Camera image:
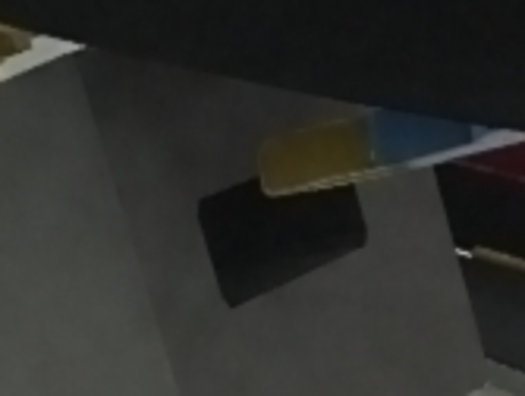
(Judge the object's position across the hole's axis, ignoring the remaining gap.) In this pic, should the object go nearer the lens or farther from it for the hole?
Farther
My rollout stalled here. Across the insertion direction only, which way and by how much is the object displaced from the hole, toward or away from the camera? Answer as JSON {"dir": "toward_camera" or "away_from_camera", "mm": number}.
{"dir": "toward_camera", "mm": 4.2}
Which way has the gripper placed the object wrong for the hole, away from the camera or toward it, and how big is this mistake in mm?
Toward the camera, 4.2 mm.
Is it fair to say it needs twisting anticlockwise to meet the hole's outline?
Yes
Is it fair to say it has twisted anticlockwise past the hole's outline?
No
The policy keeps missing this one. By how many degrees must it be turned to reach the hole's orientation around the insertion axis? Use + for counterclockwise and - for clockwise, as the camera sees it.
10°
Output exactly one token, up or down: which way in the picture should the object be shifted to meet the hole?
down
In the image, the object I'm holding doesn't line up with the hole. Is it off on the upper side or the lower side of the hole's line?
upper
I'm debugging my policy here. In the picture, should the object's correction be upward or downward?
Downward
